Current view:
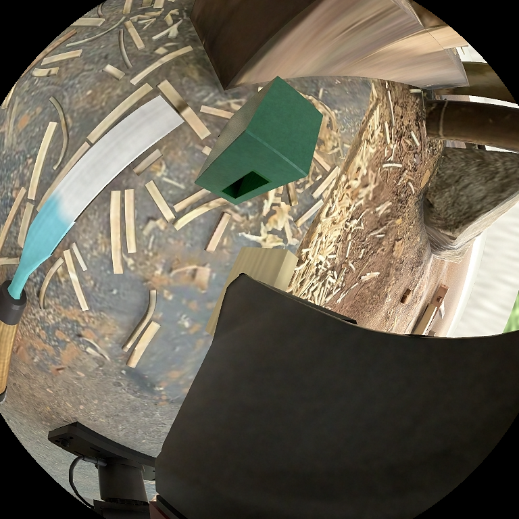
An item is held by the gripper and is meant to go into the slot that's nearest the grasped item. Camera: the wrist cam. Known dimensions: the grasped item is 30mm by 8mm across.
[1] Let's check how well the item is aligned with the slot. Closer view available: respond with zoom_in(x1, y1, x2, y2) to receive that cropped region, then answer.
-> zoom_in(180, 100, 360, 280)
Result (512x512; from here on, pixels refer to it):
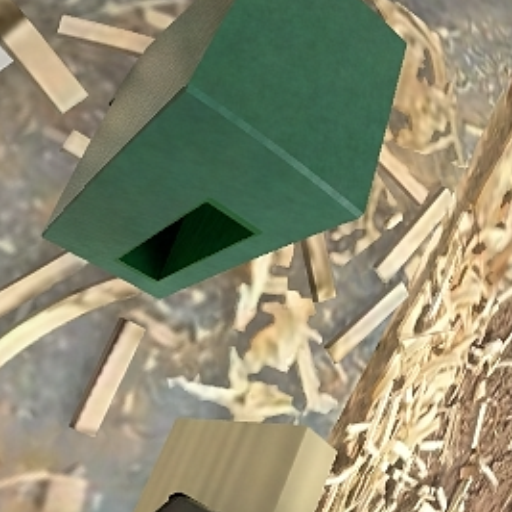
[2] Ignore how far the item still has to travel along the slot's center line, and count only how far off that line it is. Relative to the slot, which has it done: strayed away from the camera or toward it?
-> away
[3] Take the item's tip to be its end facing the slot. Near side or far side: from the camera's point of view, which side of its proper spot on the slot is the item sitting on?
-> Far side
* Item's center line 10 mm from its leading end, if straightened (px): (230, 493)
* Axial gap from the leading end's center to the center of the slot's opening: 2.35 cm
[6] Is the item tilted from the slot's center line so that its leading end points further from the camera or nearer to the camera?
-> Further
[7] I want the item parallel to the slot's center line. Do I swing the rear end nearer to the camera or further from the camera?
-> Further
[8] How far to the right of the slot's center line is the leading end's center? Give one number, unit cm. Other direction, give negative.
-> +2.04
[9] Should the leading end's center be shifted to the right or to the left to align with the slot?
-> Left
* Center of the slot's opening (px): (178, 247)
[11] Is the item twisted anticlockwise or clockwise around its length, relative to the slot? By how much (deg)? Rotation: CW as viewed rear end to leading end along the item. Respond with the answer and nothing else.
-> Clockwise, 8.5°
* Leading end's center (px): (250, 432)
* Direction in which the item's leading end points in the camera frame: [0.39, -0.89, 0.24]
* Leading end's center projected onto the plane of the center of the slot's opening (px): (291, 302)
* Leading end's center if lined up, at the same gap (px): (125, 381)
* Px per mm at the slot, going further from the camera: 2.9
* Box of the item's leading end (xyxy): [175, 417, 338, 451]
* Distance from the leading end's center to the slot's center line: 2.10 cm
